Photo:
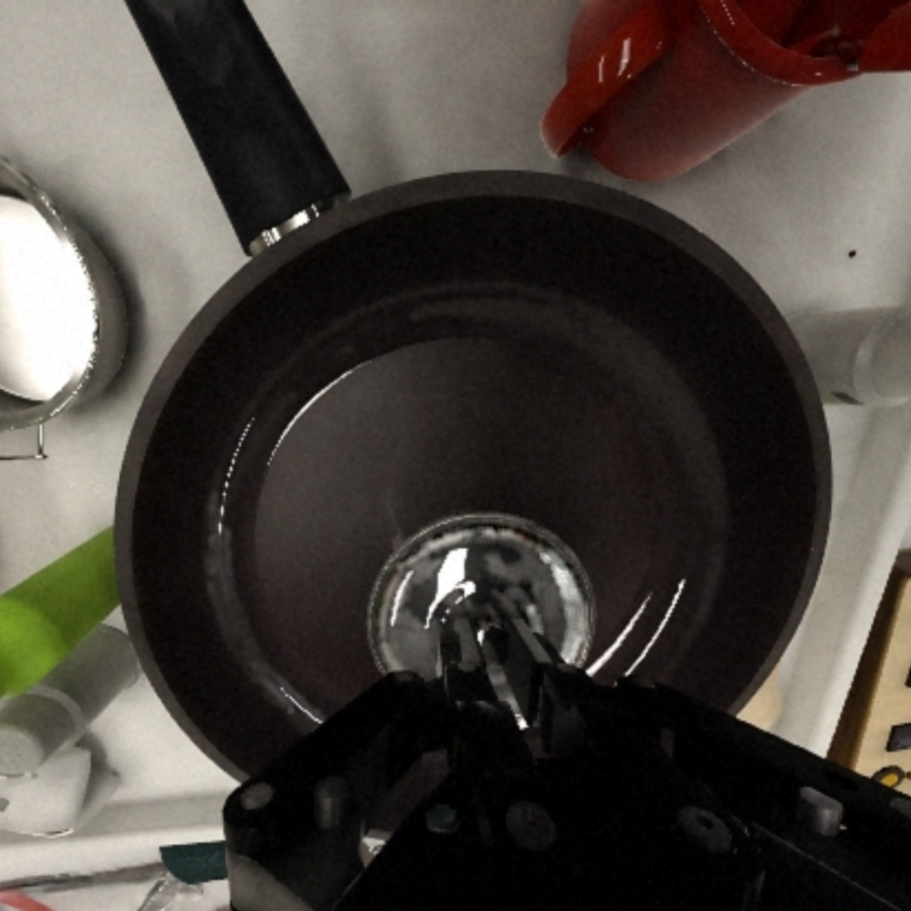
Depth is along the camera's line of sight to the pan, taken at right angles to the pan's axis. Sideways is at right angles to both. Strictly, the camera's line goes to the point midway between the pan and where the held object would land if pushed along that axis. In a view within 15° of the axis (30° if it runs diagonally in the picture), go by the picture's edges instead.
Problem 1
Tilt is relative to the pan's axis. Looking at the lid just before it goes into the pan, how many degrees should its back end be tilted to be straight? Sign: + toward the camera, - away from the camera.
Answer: -9°
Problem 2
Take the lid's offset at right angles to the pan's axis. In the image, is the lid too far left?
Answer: Yes
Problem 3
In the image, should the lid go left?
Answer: No
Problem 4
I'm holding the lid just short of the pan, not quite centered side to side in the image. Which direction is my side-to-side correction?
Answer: Rightward.
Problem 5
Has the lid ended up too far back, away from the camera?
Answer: Yes
